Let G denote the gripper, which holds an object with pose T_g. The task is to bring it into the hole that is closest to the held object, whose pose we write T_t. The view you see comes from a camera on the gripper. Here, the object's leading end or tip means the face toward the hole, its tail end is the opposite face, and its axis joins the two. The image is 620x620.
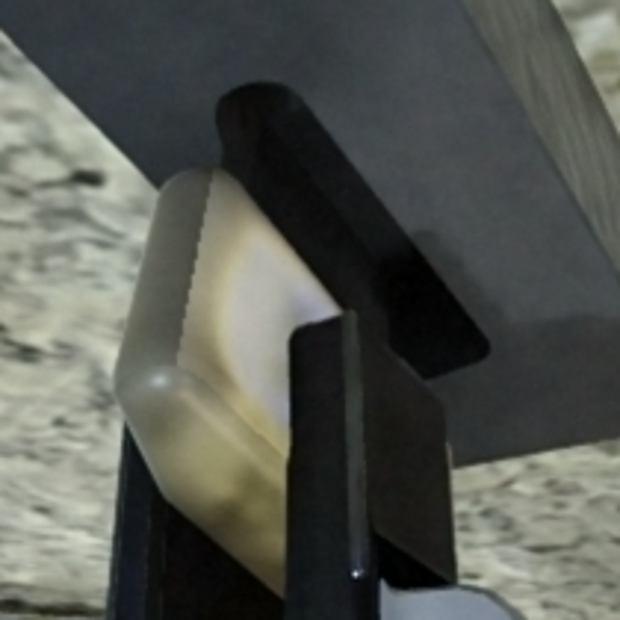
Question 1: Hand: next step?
Swing the object's tail end 6.8° away from the camera, pivoting on its leading end. Move the object 4.3 mm right. Then push it straight in.
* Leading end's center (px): [302, 335]
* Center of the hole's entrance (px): [348, 255]
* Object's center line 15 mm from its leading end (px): [292, 446]
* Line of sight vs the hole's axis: 51.6°
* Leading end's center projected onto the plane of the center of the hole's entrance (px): [311, 254]
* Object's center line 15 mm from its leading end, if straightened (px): [288, 455]
